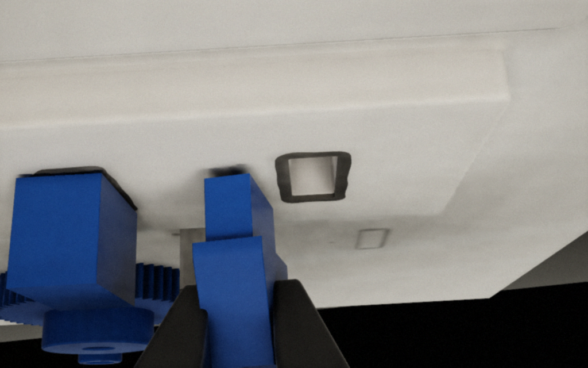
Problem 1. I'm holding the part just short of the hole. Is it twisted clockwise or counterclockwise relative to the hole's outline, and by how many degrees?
Counterclockwise, 7 degrees.
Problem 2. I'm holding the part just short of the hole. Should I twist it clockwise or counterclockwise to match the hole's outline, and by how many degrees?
Clockwise, 7 degrees.
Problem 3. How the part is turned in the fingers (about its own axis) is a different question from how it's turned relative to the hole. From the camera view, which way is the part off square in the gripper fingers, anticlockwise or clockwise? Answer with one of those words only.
anticlockwise
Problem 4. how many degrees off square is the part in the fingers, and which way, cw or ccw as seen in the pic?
9° ccw
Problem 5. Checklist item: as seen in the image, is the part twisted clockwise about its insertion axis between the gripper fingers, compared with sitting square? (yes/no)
No
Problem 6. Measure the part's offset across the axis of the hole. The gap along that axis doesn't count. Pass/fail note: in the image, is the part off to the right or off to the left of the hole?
Off to the left
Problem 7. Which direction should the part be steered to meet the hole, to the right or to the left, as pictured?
It should be steered to the right.
